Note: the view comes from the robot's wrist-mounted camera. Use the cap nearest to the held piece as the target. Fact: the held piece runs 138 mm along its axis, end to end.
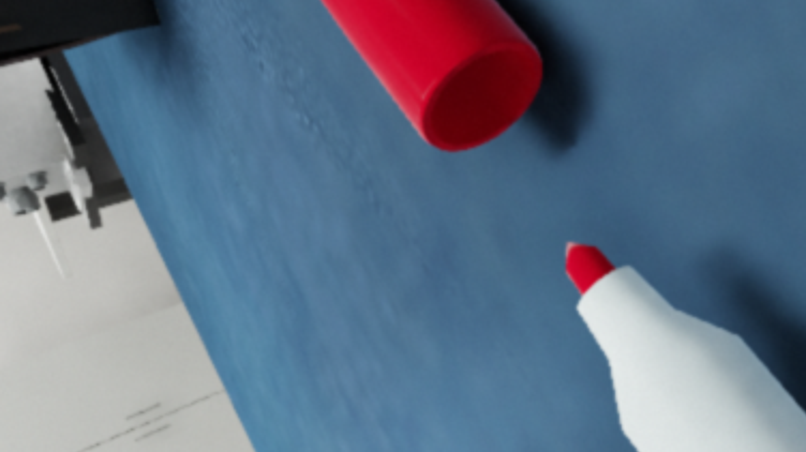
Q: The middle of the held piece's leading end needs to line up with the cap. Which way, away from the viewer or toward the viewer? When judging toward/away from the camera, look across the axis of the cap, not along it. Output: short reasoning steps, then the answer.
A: Leading end at (567,242), cap at (484,99)
Gap along the axis ≈ 22.5 mm
Pushed straight in, it lands at (452,96)
Its miss has a component of 22.1 px toward the viewer
Scale that way ≈ 5.15 px/mm
Offset = 22.1 / 5.15 = 4.3 mm
=> away

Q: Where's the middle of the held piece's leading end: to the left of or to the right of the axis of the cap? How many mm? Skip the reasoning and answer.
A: 2.6 mm left

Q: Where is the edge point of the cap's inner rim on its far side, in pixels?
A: (504,125)

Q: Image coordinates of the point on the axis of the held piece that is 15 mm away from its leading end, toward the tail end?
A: (658,355)

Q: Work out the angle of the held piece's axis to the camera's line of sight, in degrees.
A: 67

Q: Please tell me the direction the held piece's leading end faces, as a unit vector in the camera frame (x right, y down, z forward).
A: [-0.59, -0.73, 0.35]

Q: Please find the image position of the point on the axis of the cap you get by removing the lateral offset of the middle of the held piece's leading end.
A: (596,238)

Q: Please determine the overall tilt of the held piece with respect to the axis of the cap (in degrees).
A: 1
